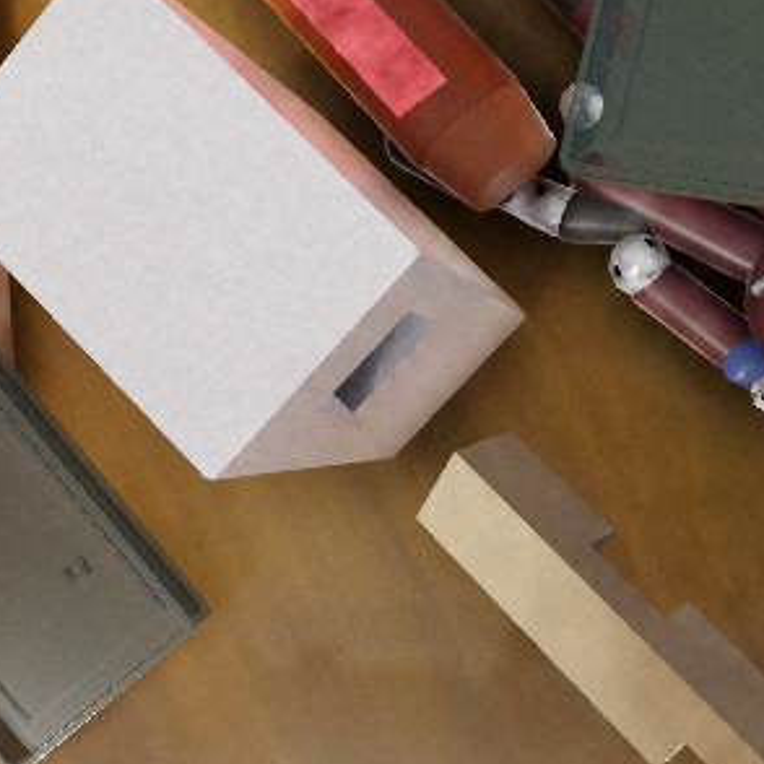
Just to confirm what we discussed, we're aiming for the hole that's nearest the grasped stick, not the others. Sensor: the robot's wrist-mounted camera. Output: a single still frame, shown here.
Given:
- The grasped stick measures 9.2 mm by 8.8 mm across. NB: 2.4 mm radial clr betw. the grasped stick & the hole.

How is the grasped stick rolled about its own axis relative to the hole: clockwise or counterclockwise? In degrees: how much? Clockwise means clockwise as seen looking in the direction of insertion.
Counterclockwise, 29°

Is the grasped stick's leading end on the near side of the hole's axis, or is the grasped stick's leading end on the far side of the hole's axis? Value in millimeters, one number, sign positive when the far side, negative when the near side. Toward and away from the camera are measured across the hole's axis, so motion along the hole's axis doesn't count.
-6.1

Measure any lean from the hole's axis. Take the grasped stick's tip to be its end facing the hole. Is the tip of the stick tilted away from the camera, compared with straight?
Yes

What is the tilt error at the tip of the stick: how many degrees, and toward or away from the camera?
13° away from the camera
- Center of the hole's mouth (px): (378, 365)
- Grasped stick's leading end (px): (463, 473)
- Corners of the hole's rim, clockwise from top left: (408, 311), (437, 322), (352, 413), (314, 412)
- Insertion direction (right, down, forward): [-0.69, -0.71, 0.15]
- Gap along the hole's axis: 15.1 mm
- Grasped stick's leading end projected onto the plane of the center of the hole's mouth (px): (357, 367)
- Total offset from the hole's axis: 6.3 mm
